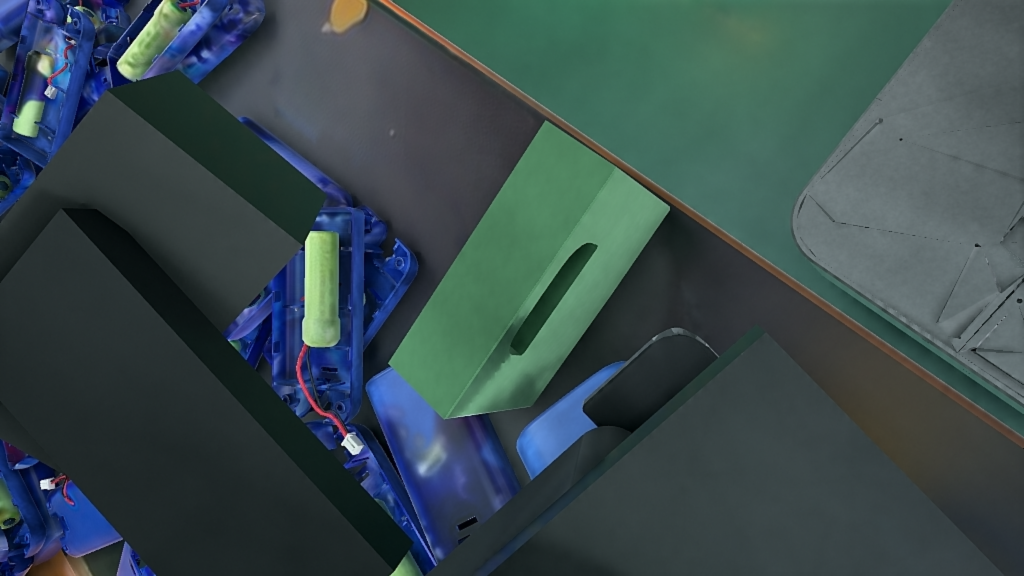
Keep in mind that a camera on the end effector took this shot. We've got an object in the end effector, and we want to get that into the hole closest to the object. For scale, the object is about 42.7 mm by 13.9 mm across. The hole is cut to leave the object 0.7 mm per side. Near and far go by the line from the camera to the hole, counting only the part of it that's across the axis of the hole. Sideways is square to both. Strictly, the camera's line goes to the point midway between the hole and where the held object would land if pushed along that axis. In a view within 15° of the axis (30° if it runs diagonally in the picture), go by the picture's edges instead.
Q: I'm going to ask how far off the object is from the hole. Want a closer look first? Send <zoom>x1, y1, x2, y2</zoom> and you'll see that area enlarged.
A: <zoom>310, 140, 720, 550</zoom>
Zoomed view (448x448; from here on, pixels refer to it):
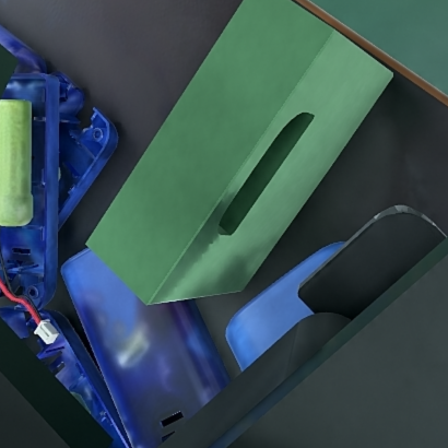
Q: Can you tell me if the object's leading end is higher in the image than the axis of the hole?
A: no
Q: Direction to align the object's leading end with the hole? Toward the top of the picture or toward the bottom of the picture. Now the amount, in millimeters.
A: up, 19.3 mm
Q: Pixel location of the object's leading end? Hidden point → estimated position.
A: (286, 286)
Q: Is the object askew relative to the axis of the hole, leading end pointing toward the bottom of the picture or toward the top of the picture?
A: up
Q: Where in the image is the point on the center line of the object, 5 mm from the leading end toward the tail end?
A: (294, 300)
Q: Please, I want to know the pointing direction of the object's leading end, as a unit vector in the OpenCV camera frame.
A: [-0.36, -0.58, 0.73]
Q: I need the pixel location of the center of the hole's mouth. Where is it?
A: (262, 174)
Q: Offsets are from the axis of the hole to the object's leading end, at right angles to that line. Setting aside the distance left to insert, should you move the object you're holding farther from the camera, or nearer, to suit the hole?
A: Farther
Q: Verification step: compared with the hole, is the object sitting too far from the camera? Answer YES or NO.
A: NO
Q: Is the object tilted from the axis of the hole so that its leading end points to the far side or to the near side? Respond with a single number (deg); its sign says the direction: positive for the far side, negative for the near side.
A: 23
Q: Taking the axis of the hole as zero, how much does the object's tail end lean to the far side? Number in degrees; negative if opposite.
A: -23
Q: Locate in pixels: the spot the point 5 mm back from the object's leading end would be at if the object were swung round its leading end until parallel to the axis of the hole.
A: (300, 299)
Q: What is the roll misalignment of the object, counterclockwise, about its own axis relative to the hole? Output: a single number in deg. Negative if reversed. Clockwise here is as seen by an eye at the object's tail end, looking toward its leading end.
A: -16
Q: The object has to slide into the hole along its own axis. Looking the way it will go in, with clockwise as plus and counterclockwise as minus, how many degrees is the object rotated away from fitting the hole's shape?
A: +16°
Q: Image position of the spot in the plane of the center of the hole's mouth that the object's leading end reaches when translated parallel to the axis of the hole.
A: (213, 222)
